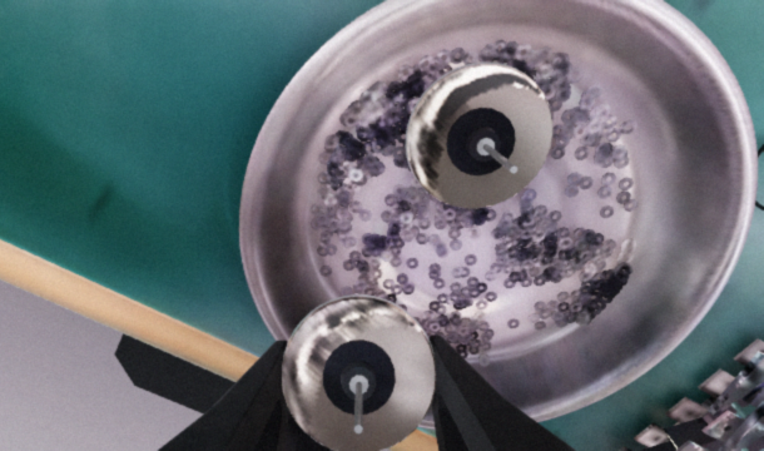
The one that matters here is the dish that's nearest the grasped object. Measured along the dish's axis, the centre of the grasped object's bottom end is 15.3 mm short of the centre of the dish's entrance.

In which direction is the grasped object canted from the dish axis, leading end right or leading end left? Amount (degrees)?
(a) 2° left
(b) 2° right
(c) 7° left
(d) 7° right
c

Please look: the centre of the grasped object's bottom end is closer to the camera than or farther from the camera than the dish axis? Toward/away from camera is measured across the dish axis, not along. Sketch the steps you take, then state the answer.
Leading end at [359, 370], dish at [487, 258]
Gap along the axis ≈ 15.3 mm
Pushed straight in, it lands at [360, 332]
Its miss has a component of 50.6 px farther from the camera
Scale that way ≈ 2.98 px/mm
Offset = 50.6 / 2.98 = 17.0 mm
=> Farther

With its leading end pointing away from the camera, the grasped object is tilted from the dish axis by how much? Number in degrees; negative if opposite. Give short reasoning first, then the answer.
If it were straight, the grasped object would be seen about 44° from end-on
It's seen about 18° from end-on
Its tail end leans 44 - 18 = 26° closer to the camera, so its leading end points farther from the camera
=> +26

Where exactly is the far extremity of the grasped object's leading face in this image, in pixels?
[378, 445]

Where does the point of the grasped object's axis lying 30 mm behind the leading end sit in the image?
[358, 425]

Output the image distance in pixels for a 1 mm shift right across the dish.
3.8

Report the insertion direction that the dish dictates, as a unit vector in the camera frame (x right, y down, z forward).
[0.02, -0.40, 0.92]

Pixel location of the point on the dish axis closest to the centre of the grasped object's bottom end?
[504, 289]
